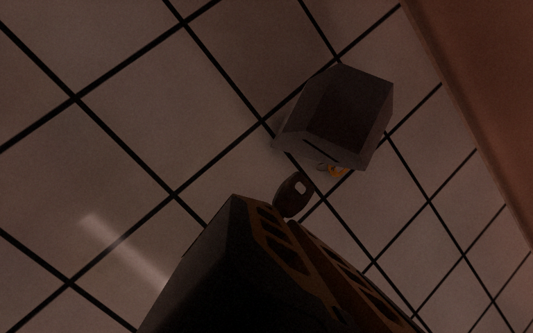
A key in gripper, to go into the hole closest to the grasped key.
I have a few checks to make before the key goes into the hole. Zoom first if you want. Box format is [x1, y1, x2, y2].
[240, 110, 390, 260]
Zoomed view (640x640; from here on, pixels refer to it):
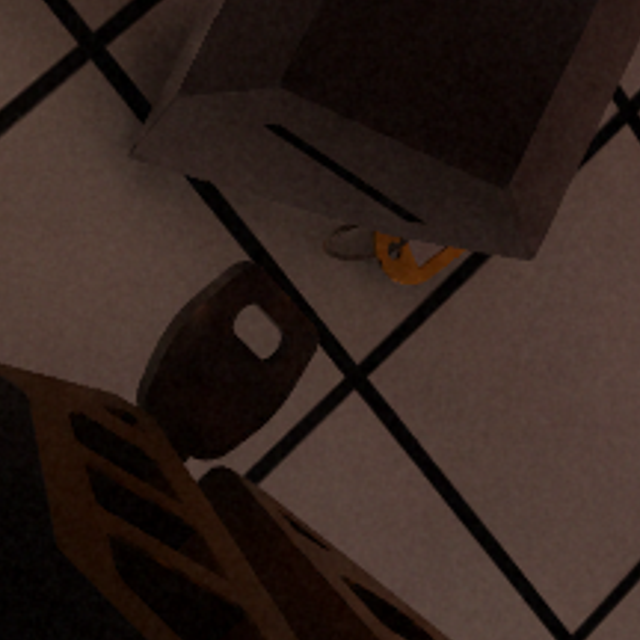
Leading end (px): [287, 297]
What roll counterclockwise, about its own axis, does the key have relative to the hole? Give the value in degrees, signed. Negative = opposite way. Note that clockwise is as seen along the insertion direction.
-16.6
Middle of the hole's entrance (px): [347, 176]
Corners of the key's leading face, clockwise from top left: [243, 251], [255, 258], [326, 338], [314, 331]
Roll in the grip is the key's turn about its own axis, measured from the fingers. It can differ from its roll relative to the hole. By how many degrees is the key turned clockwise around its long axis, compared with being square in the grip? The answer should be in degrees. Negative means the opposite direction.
25.2
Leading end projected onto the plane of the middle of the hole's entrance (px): [348, 175]
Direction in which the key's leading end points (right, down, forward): [0.64, -0.76, 0.06]
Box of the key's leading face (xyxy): [243, 251, 326, 338]
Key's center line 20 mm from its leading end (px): [186, 420]
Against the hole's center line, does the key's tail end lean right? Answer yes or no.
No
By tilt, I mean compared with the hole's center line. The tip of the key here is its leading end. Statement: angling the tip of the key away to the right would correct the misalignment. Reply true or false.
false
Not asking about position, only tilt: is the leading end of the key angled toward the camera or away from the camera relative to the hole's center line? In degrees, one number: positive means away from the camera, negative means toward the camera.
3.8
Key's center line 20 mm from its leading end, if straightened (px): [216, 439]
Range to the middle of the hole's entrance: 10.4 cm
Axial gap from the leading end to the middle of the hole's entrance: 17.4 mm
